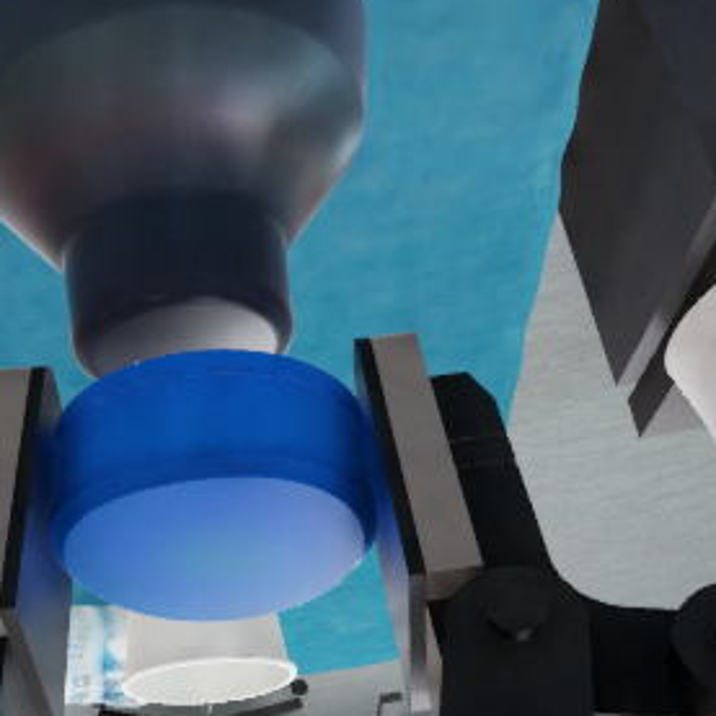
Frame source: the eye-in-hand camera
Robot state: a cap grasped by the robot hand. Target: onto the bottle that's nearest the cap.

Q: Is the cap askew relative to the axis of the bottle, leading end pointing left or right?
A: right
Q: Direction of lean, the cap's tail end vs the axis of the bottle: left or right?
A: left
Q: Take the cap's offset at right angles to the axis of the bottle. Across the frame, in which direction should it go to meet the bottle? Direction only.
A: left
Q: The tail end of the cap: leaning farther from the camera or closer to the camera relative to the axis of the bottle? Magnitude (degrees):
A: closer, 11°
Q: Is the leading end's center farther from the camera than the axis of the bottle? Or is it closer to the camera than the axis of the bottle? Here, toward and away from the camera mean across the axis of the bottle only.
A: closer
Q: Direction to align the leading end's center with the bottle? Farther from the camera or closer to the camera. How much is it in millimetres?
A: farther, 9 mm
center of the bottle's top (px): [184, 353]
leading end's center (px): [209, 442]
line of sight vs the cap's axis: 53°
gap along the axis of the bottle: 17 mm
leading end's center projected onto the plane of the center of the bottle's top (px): [195, 316]
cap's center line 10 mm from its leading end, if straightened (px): [219, 524]
